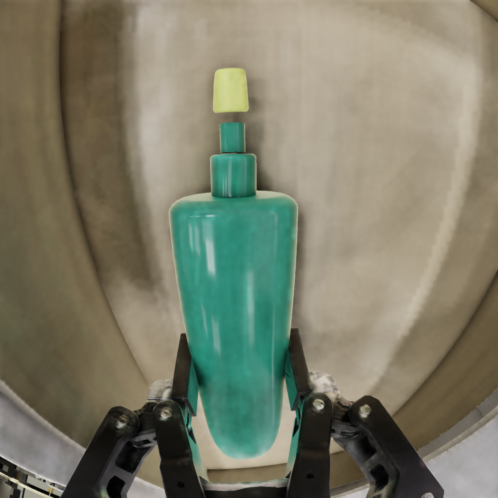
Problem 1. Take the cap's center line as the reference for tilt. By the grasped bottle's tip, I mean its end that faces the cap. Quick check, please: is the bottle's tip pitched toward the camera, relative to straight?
No
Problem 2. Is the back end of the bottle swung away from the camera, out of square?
No
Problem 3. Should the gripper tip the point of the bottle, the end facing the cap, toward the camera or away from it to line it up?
Toward the camera
